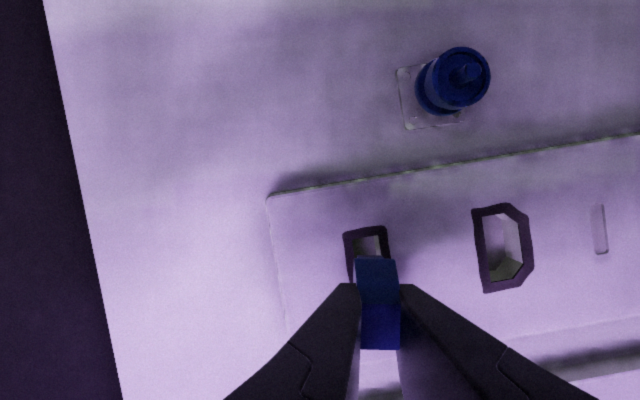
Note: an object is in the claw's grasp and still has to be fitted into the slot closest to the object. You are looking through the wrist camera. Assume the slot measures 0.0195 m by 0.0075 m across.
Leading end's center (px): (369, 290)
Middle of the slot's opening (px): (370, 272)
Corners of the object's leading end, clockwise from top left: (357, 255), (382, 255), (380, 325), (355, 324)
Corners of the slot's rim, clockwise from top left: (351, 239), (378, 234), (389, 304), (362, 309)
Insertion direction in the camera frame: [-0.04, -0.07, 1.00]
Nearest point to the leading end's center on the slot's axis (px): (373, 276)
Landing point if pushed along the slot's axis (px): (366, 285)
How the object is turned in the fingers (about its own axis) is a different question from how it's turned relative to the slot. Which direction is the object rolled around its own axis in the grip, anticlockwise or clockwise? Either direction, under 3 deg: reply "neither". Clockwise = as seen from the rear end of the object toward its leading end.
neither
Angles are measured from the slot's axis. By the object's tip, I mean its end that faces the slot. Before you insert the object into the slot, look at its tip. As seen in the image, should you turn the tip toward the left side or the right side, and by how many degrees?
The left side, 3.2 degrees
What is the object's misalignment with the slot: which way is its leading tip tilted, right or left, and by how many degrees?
Right, 3.2 degrees
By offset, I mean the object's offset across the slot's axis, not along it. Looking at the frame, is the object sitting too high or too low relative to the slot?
Too low
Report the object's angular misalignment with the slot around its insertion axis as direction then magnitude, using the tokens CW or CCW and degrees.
CW 10.3
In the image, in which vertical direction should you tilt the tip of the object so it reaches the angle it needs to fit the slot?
Down
